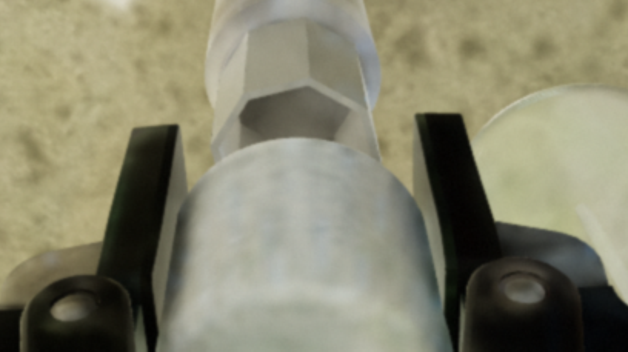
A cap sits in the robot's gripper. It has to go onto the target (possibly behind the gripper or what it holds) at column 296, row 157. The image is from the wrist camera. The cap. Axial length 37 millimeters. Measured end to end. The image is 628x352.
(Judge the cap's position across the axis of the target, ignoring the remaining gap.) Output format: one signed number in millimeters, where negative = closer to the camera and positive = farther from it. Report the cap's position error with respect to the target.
-3.9
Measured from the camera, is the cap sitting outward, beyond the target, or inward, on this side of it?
Inward
